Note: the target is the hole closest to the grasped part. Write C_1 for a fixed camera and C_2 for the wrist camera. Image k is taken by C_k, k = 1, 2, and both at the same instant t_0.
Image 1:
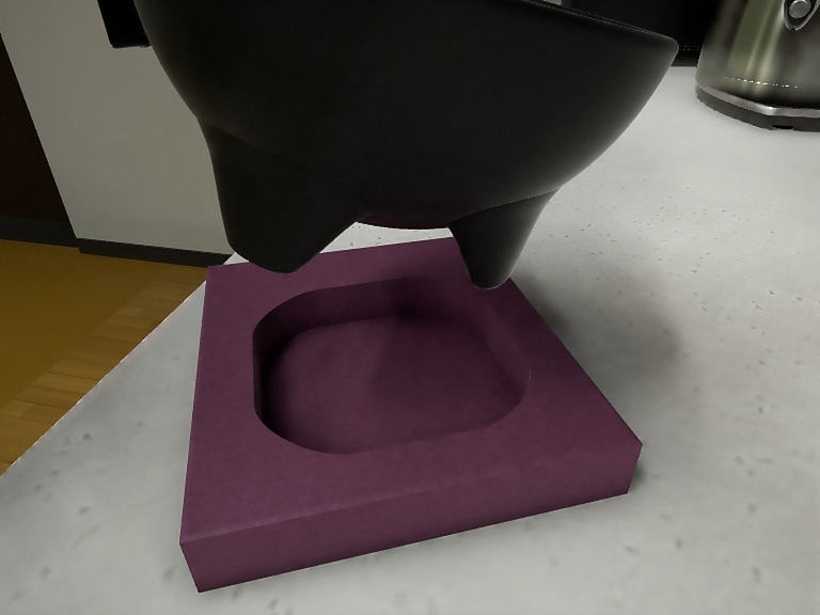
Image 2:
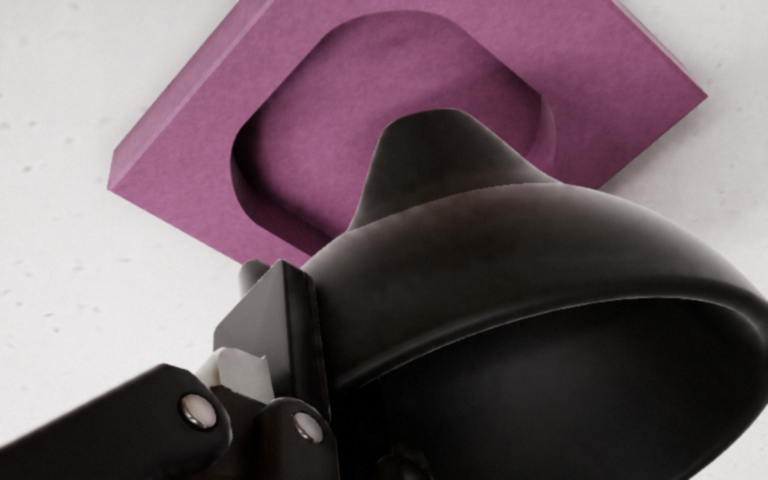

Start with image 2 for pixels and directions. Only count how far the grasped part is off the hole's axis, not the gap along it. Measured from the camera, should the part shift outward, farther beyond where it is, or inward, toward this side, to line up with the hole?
Outward
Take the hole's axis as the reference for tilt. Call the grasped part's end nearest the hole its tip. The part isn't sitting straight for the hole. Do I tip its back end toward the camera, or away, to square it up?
Toward
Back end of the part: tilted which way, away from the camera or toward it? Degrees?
Away from the camera, 12°
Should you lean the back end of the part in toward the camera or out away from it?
toward
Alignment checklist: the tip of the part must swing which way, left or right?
right
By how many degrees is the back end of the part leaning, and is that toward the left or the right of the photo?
7°, toward the right.
